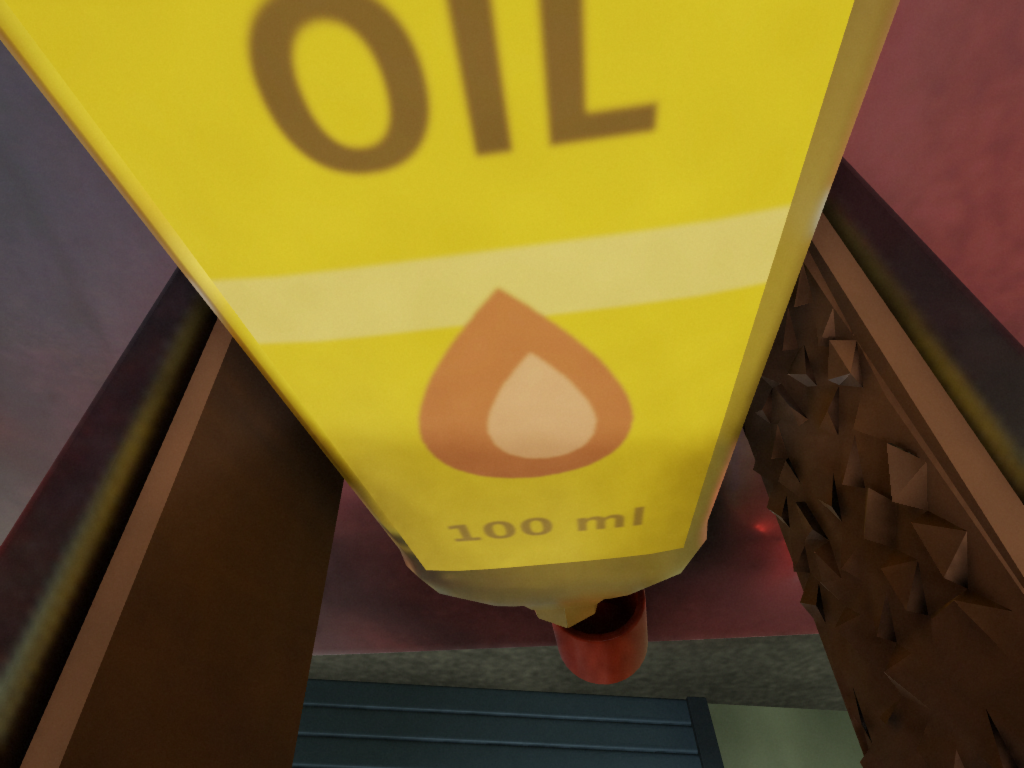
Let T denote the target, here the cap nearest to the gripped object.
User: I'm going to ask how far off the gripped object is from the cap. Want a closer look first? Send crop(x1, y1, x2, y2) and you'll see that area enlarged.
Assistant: crop(410, 380, 760, 730)
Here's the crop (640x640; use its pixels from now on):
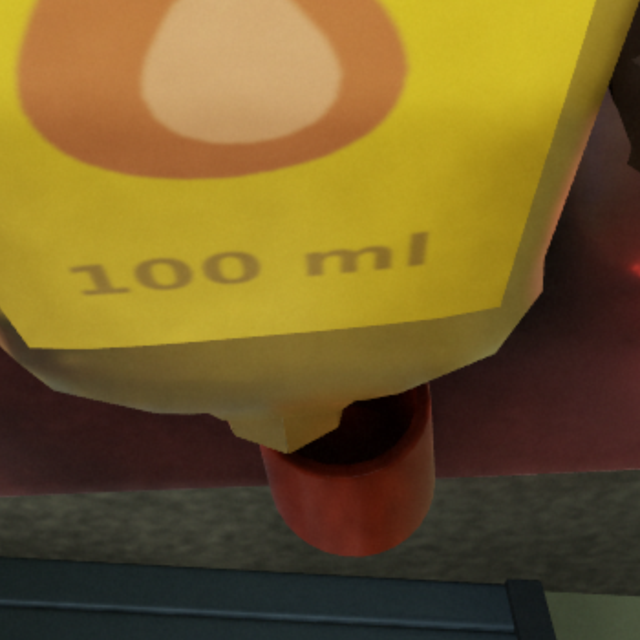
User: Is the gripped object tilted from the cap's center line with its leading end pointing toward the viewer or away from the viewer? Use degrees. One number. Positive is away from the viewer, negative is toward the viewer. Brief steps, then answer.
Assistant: If it were straight, the gripped object would be seen about 33° from end-on
It's seen about 17° from end-on
Its back end leans 33 - 17 = 16° toward the viewer, so its leading end points away from the viewer
Final answer: 16
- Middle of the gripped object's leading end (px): [281, 379]
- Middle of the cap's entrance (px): [338, 392]
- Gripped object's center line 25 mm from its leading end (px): [266, 296]
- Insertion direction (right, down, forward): [0.17, 0.78, 0.60]
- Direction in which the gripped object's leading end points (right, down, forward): [0.13, 0.59, 0.80]
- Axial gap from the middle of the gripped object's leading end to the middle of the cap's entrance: 4.1 mm
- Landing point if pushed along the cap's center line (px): [285, 399]
